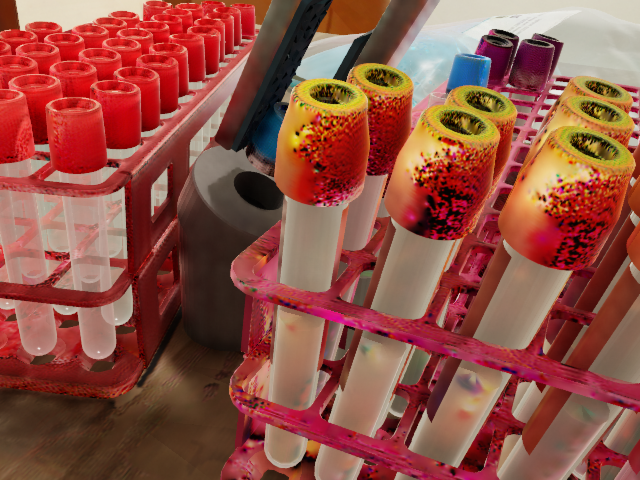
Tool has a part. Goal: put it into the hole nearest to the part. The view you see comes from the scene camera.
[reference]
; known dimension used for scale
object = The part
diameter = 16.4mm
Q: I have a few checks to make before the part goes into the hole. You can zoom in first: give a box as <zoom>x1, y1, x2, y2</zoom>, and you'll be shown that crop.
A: <zoom>190, 130, 300, 240</zoom>
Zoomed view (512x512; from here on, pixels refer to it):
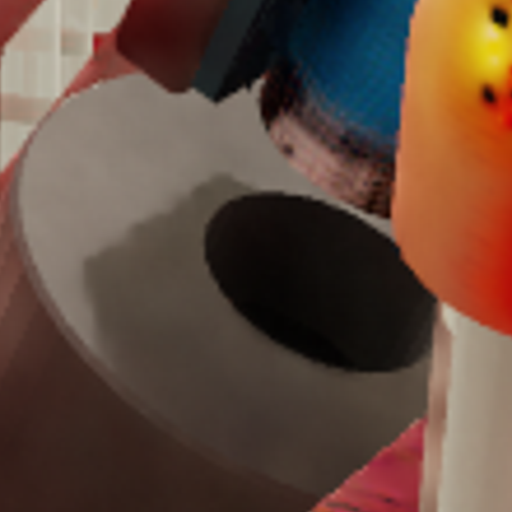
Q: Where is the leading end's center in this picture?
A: (365, 147)
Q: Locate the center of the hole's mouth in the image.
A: (324, 280)
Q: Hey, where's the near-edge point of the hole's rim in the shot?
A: (287, 348)
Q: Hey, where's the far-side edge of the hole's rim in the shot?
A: (358, 216)
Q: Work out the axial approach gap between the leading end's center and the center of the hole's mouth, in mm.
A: 12.1 mm
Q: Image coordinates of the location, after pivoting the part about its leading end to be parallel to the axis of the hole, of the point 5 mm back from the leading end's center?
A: (395, 92)
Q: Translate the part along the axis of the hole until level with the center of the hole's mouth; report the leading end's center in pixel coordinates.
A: (298, 272)
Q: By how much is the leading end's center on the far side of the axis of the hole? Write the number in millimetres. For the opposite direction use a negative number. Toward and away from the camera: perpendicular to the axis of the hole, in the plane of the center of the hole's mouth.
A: -0.7
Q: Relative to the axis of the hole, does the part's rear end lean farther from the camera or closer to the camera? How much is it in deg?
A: farther, 3.2°
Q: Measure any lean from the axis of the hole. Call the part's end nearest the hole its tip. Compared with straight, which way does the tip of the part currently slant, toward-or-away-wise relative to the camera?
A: Toward the camera
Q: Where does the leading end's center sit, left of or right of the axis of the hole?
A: left
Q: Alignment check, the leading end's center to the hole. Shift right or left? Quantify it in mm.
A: right, 1.9 mm
